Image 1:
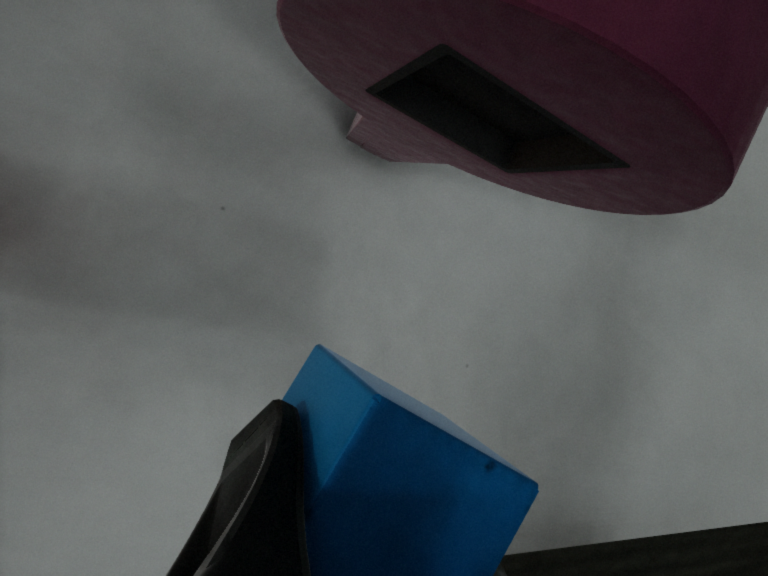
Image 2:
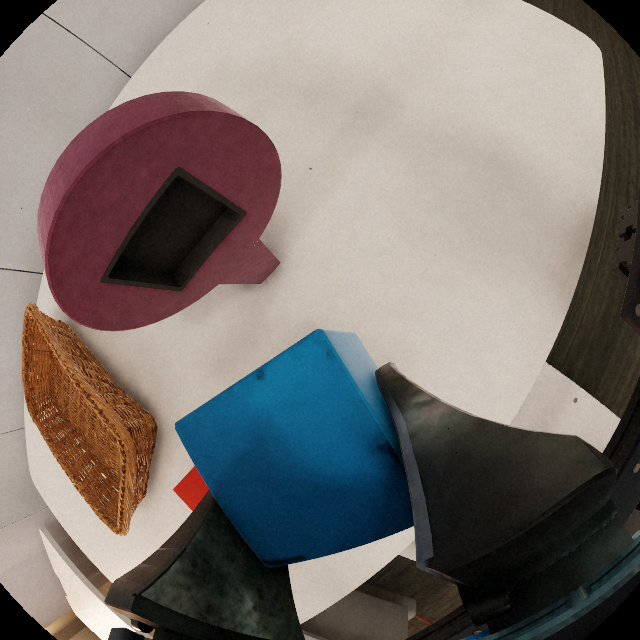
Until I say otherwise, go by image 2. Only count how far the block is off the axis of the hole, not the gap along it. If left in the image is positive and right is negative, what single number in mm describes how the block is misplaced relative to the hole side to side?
+2.0 mm
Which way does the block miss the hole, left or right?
left
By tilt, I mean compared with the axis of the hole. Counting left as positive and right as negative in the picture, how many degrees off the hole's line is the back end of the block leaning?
11°
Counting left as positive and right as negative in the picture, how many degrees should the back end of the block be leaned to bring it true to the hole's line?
-11°
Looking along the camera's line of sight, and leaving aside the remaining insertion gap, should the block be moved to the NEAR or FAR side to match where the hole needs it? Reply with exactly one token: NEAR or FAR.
FAR
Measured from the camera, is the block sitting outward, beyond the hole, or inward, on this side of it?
Inward
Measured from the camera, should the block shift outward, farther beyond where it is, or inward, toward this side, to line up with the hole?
Outward
